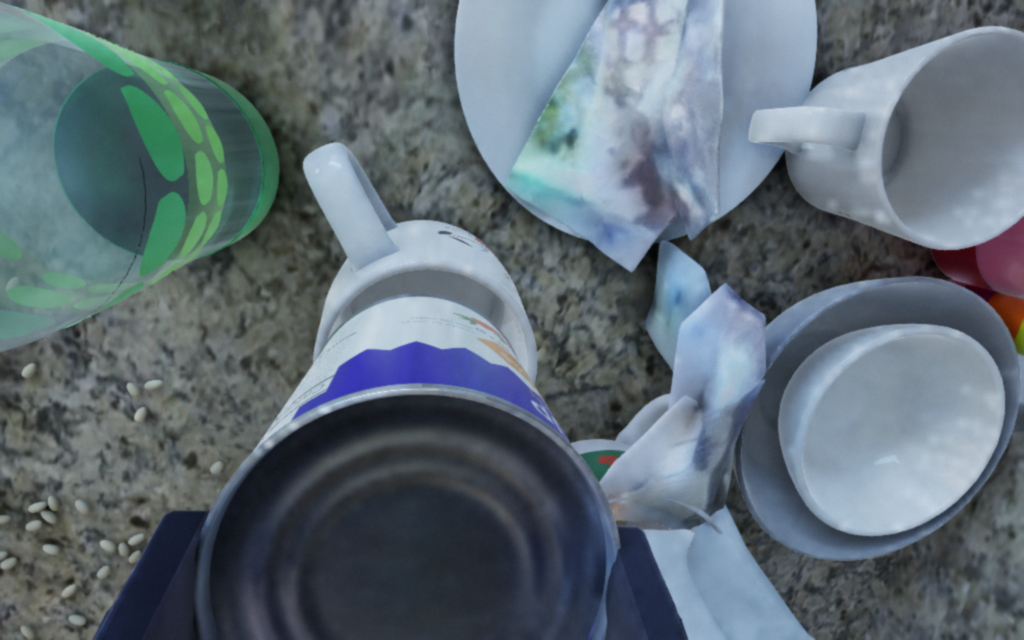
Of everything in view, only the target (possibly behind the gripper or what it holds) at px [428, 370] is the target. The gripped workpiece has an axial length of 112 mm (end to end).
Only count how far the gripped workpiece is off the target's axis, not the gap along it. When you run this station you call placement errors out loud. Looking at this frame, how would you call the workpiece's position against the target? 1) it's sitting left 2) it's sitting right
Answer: 1
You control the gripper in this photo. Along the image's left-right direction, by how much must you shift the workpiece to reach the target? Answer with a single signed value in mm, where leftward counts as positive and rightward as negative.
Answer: -3.9 mm
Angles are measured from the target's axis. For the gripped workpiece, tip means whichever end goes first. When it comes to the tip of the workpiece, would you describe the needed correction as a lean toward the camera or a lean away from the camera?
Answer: Toward
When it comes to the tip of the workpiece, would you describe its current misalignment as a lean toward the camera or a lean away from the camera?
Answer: Away
